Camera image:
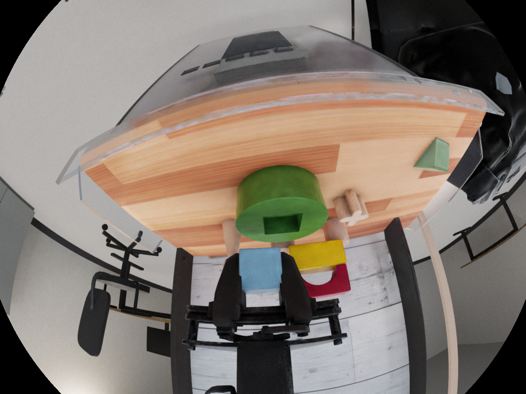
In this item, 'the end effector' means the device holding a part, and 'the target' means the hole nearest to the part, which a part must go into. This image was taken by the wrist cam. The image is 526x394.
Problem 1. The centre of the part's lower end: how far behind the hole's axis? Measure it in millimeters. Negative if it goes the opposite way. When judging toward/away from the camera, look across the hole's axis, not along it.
-3
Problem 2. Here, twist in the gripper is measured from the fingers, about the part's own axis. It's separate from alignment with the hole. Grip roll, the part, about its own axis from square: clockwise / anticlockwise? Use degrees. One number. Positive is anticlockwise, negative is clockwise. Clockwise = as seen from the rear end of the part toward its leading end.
0
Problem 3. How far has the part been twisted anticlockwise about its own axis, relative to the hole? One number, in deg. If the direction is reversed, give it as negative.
-2
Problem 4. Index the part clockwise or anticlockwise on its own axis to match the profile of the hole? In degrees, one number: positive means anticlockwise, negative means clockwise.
2
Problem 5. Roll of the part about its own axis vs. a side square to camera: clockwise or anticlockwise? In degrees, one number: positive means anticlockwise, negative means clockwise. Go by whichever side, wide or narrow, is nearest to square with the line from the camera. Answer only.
2
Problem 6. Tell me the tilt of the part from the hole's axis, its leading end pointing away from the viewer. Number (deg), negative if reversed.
0
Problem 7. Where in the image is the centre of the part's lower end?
(260, 254)
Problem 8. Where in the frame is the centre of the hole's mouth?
(282, 224)
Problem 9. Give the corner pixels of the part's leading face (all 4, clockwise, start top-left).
(238, 248), (280, 246), (278, 259), (244, 260)
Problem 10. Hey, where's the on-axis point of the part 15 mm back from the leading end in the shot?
(261, 273)
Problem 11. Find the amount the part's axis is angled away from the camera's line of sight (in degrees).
71
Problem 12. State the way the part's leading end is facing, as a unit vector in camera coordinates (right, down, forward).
[-0.04, -0.81, 0.58]
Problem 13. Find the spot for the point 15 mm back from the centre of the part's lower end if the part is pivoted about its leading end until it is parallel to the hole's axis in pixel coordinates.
(261, 273)
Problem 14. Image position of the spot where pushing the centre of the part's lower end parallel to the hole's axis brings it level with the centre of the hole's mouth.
(258, 225)
